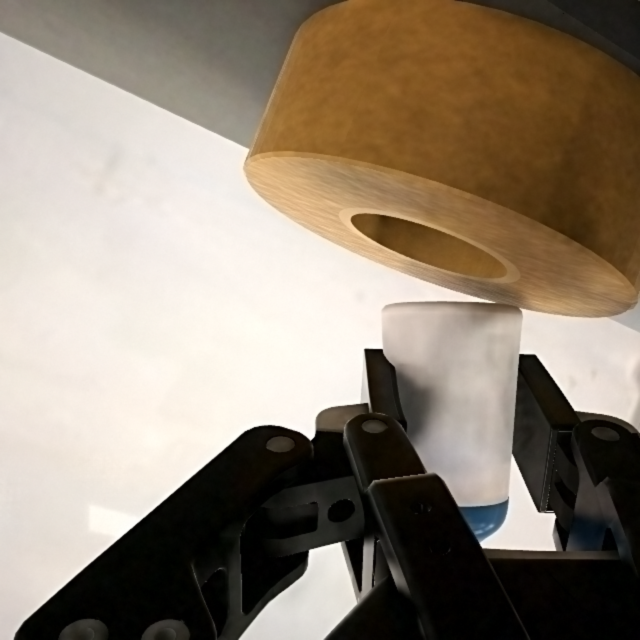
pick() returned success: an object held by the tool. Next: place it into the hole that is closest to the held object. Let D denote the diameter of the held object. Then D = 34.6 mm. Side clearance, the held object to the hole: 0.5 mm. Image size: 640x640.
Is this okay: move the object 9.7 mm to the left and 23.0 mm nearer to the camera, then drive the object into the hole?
Not yet. Swing the object's back end 19° to the left and 4° nearer to the camera, pivoting on its leading end. Then make that move, and slide it straight in.
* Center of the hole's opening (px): (427,247)
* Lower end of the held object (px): (450,305)
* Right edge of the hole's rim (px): (506,275)
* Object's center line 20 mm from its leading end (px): (449,385)
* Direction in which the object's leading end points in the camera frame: [0.02, -1.00, 0.04]
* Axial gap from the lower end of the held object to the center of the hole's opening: 6.8 mm
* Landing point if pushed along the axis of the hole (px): (459,280)
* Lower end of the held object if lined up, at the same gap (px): (416,276)
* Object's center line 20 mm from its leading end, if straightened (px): (422,380)
